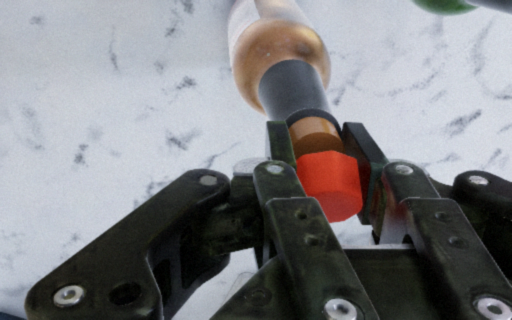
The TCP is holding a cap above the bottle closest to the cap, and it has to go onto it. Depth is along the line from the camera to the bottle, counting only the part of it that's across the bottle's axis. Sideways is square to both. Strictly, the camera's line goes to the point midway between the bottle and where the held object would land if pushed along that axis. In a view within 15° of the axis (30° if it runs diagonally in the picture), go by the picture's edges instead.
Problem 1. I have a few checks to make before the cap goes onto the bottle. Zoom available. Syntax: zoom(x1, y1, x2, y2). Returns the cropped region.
zoom(220, 100, 360, 240)
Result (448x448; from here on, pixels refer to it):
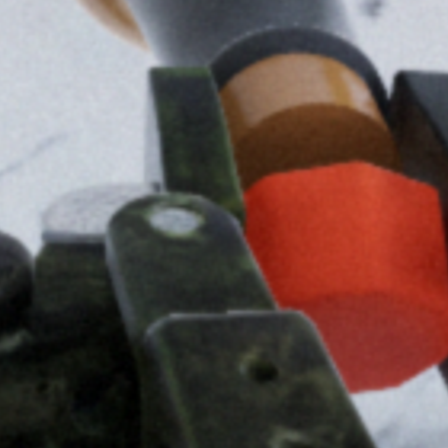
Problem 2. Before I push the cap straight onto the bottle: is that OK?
Not yet. Tilt the cap's tail end 11° right and 23° closer to the camera, pivoting on its leading end. Then slide it straight on.
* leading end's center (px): [326, 228]
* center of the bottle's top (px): [311, 184]
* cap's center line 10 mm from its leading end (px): [337, 312]
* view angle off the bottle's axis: 33°
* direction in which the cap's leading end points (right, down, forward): [-0.03, -0.83, 0.55]
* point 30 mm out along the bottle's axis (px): [375, 350]
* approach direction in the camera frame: [-0.08, -0.51, 0.86]
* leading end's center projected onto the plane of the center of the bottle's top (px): [310, 188]
